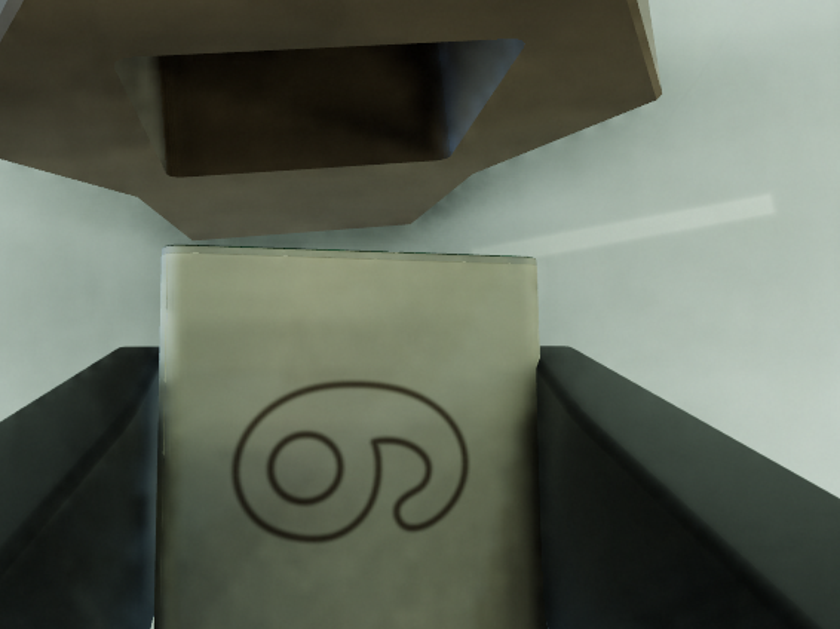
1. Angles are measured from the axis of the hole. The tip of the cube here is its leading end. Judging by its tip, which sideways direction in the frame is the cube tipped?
Right
